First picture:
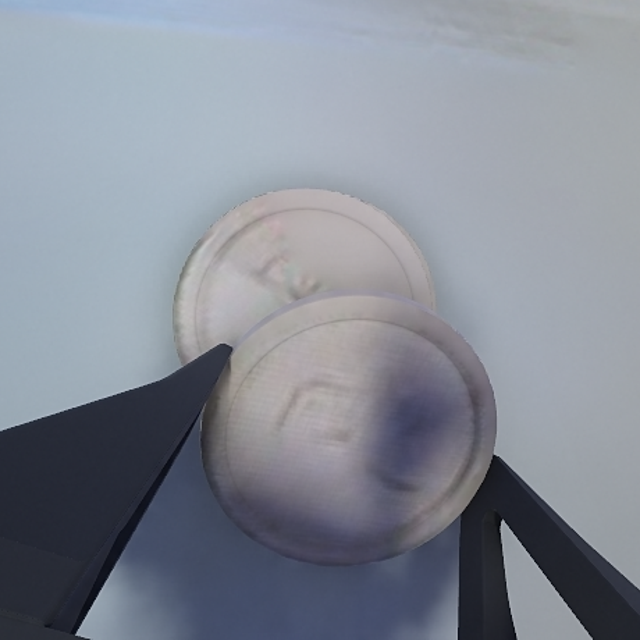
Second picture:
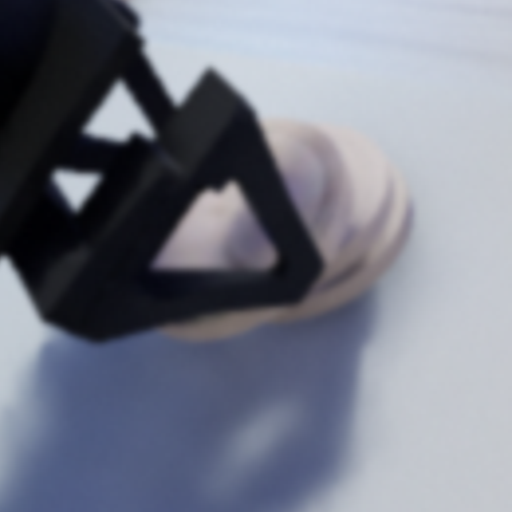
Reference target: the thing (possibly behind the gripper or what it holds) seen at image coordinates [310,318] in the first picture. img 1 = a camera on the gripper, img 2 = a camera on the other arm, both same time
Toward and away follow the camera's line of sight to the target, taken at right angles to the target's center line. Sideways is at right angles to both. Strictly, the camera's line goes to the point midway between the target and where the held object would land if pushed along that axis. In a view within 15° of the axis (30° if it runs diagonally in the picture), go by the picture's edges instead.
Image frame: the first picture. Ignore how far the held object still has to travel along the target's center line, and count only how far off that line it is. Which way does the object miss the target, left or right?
right
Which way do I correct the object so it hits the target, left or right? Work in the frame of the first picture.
left
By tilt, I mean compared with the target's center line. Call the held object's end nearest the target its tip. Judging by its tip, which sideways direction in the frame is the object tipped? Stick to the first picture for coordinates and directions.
Right
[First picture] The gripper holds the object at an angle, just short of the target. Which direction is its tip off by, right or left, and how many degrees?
Right, 4 degrees
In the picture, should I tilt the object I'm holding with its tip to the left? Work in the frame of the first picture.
Yes
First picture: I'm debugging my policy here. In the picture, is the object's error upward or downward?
Downward
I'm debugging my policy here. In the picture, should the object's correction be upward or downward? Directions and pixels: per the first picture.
Upward
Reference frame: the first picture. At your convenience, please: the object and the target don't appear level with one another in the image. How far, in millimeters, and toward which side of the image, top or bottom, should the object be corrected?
Toward the top, 29.2 mm
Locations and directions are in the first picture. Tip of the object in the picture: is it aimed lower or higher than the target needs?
higher
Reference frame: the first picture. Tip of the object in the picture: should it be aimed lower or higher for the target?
lower
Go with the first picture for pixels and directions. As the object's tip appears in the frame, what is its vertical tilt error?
Tip tilted up
